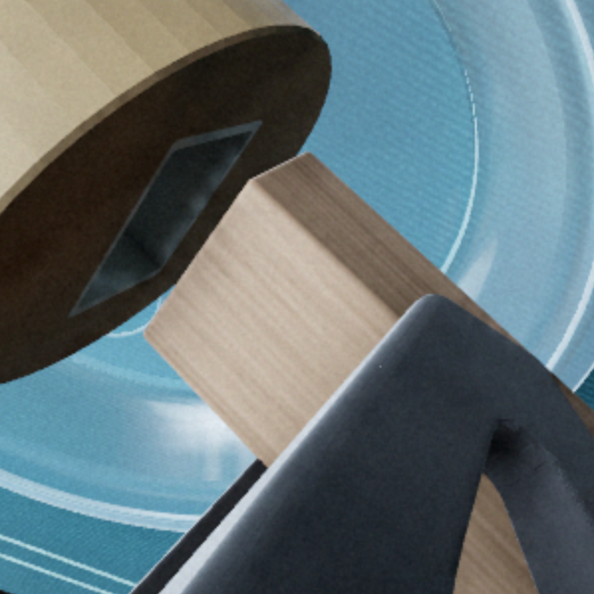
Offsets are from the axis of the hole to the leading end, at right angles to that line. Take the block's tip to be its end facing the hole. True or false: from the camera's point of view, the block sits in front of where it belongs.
True
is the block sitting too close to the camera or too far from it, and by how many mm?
too close to the camera, 7 mm
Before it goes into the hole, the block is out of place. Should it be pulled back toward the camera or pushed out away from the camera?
Pushed out
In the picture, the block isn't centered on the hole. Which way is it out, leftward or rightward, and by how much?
Rightward, 3 mm
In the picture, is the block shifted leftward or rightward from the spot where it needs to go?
It's shifted rightward.
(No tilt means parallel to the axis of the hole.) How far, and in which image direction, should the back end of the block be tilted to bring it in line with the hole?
2.6° to the left
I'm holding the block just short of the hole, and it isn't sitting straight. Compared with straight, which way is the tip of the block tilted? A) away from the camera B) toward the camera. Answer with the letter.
B
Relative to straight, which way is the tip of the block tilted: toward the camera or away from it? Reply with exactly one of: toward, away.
toward
